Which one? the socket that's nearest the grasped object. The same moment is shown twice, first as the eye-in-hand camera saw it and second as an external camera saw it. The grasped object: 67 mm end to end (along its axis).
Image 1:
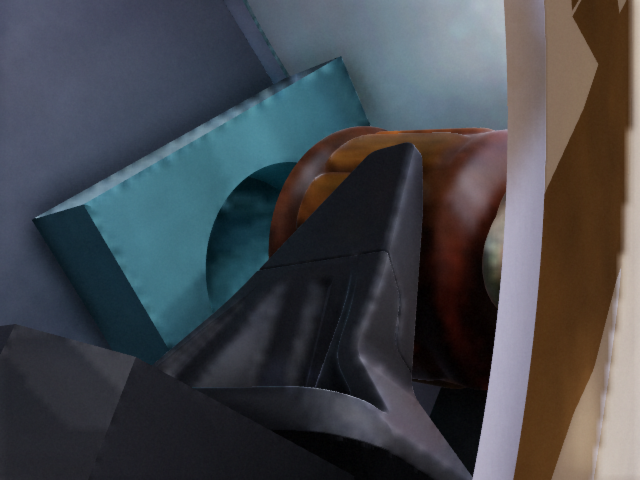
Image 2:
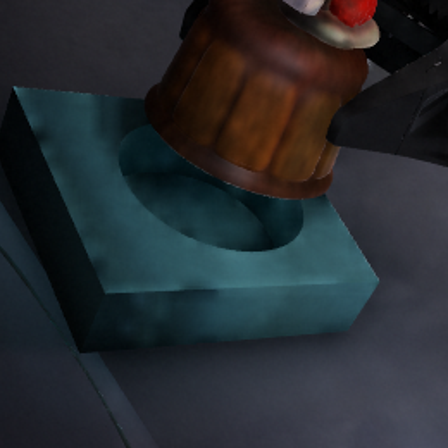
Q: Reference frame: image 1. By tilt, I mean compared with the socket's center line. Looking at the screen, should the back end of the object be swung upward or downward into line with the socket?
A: upward
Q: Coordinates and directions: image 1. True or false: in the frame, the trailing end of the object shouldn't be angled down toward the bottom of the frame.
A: True
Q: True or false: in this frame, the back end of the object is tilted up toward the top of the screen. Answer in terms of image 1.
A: False
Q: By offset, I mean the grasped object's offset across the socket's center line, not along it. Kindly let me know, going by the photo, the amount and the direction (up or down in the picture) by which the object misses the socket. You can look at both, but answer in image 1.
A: Up, 5 mm
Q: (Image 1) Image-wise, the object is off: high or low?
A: High
